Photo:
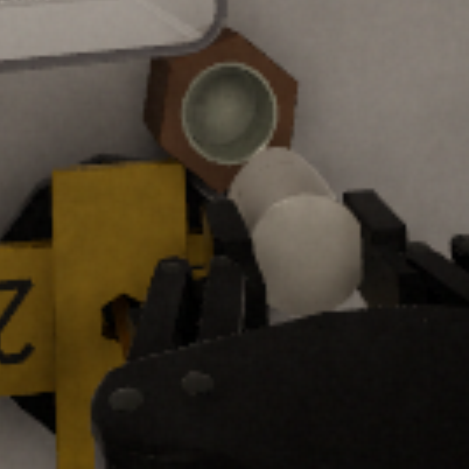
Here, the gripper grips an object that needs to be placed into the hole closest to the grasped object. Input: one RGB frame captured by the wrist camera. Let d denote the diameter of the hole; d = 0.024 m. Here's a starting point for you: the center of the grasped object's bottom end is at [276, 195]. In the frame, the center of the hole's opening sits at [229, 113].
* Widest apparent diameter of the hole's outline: 94 px
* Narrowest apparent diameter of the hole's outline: 87 px
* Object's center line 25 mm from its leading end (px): [306, 253]
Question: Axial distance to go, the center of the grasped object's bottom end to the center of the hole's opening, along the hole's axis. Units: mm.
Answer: Hard to tell from this far: probably 1 to 25 mm. A closer look would settle it.
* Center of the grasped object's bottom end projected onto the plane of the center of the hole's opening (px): [255, 173]
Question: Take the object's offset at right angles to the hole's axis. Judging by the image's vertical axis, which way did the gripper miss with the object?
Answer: Down
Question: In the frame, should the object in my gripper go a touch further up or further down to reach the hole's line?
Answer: up
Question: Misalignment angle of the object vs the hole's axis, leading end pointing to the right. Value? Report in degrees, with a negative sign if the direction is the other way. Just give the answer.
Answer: 4
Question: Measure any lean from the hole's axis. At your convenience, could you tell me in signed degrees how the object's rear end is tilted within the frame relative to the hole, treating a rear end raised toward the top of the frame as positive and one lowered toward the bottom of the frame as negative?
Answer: -8°
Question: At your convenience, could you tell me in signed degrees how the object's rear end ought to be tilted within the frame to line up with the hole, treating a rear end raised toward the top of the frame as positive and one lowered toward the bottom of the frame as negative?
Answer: +8°
